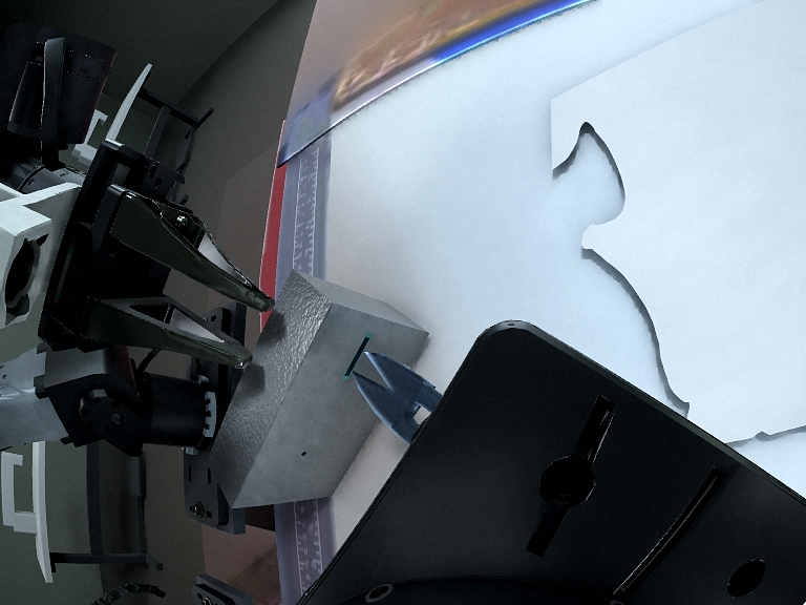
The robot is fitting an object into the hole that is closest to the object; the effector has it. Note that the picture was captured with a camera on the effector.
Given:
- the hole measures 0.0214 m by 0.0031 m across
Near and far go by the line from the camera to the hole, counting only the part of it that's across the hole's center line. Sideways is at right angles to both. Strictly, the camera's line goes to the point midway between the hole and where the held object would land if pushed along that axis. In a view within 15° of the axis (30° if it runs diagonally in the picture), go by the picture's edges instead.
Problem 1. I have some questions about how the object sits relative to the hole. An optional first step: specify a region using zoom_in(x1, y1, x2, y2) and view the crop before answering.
zoom_in(290, 300, 440, 450)
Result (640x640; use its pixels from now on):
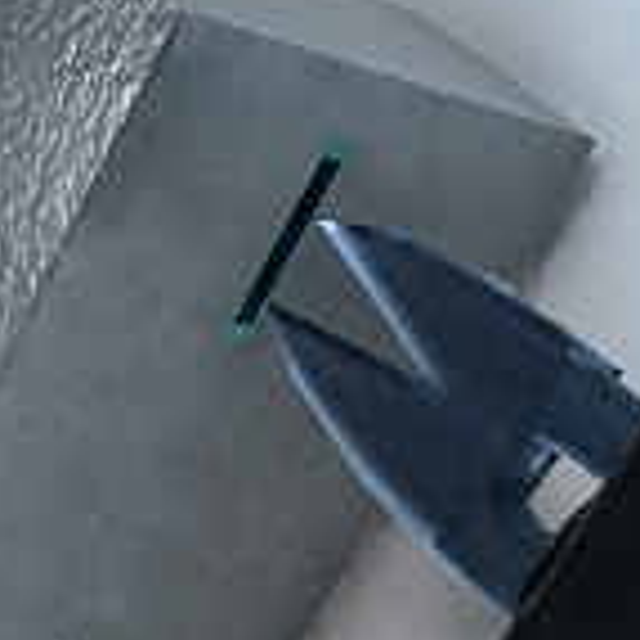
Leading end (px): (296, 260)
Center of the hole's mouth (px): (286, 242)
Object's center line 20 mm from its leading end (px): (424, 374)
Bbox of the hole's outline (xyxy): [232, 157, 342, 325]
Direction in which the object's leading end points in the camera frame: [-0.67, -0.45, 0.59]
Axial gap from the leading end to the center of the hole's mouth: 10.2 mm
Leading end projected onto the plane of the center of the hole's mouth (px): (240, 208)
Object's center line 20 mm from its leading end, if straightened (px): (419, 374)

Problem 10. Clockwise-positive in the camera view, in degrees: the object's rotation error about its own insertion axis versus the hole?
7°

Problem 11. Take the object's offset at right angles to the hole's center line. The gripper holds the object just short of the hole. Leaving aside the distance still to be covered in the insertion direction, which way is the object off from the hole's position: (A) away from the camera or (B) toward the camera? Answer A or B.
B

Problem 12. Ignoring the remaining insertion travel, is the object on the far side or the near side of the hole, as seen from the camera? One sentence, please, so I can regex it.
It is on the near side.

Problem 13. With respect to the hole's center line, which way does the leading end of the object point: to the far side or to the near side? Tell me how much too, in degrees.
2° to the near side
